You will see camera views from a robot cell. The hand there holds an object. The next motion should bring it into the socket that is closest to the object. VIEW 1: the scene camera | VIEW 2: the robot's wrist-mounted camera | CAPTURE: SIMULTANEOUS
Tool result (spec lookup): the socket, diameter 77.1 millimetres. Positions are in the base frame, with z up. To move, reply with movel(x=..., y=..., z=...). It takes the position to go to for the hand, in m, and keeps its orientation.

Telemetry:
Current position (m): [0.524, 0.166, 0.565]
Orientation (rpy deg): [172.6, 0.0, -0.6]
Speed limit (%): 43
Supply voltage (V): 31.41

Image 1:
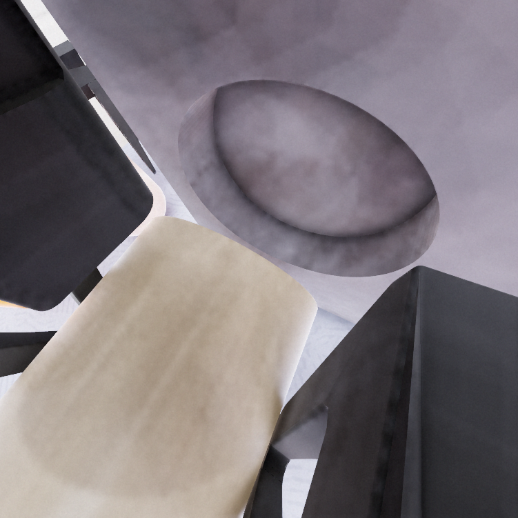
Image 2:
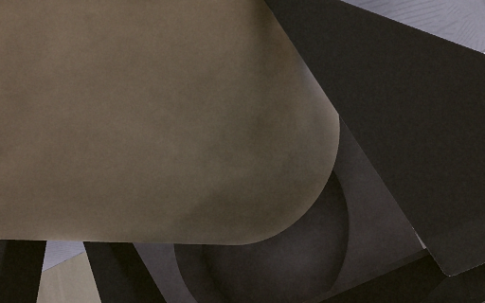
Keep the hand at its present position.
movel(x=0.524, y=0.166, z=0.565)
